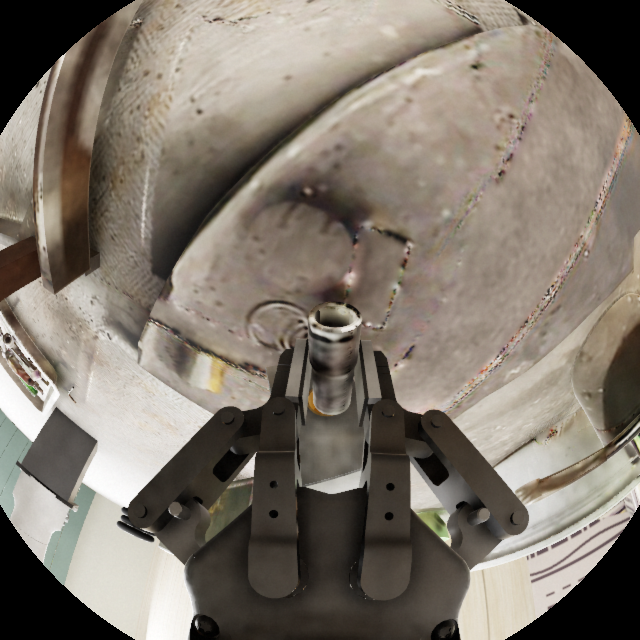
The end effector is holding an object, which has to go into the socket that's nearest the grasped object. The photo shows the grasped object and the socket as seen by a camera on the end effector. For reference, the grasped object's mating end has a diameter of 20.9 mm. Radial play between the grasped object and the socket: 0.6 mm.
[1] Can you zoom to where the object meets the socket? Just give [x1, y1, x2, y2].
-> [270, 280, 450, 460]
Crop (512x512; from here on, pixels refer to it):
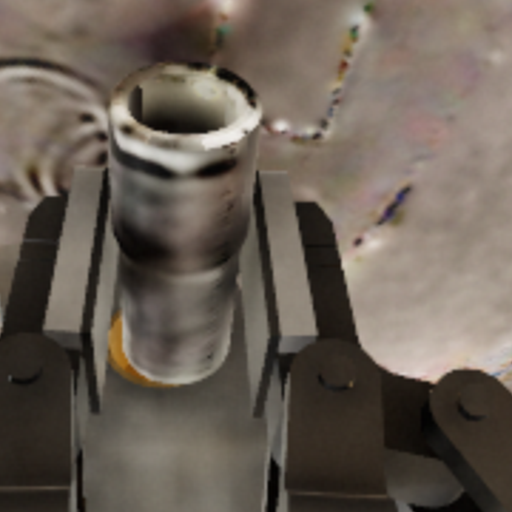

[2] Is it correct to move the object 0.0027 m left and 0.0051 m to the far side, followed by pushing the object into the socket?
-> Yes. It's already straight, so go ahead.
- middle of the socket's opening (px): [162, 339]
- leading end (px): [175, 344]
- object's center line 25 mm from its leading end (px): [179, 258]
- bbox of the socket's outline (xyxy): [109, 300, 215, 381]
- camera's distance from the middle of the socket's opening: 15.3 cm
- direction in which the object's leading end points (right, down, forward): [0.01, 0.82, 0.57]
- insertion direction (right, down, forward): [0.02, 0.84, 0.55]

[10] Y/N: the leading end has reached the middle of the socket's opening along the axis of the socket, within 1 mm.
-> no
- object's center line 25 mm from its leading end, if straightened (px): [177, 256]
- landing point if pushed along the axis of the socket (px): [175, 358]
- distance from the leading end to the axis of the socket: 0.0058 m
